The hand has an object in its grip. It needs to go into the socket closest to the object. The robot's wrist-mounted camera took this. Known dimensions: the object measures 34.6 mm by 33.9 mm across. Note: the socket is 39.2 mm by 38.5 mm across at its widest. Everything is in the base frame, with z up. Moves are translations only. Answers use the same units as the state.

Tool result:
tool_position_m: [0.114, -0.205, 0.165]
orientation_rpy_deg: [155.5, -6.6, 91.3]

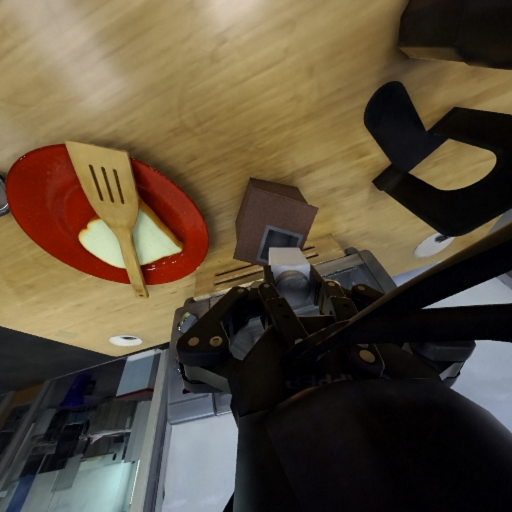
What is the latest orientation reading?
[155.5, -6.6, 91.3]
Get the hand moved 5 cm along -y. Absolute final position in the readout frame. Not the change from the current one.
[0.114, -0.255, 0.165]
